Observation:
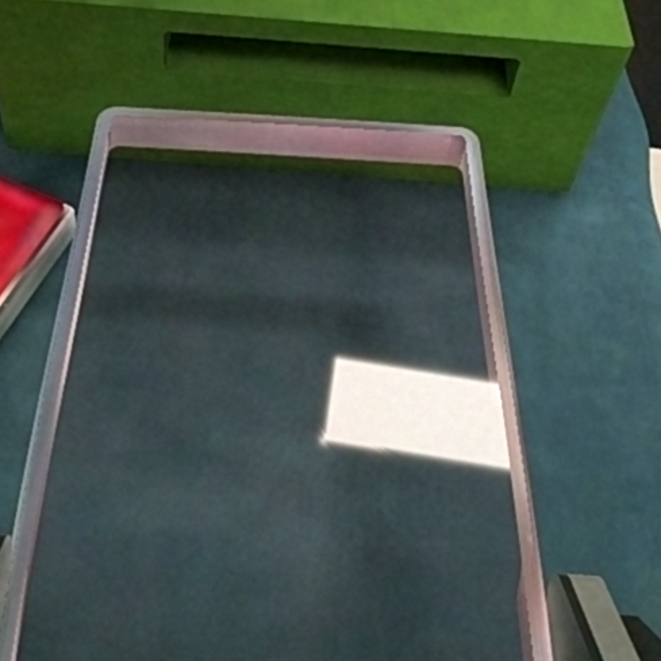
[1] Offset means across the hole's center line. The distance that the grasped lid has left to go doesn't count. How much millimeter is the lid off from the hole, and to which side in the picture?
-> 11 mm to the left
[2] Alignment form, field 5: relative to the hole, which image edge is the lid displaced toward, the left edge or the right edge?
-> Left edge
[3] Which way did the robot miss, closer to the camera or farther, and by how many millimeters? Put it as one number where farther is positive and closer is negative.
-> -1 mm
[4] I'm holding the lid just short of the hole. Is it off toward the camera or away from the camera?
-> It's off toward the camera.
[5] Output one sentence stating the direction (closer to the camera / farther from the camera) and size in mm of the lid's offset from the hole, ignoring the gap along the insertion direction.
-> The lid is 1 mm closer to the camera.
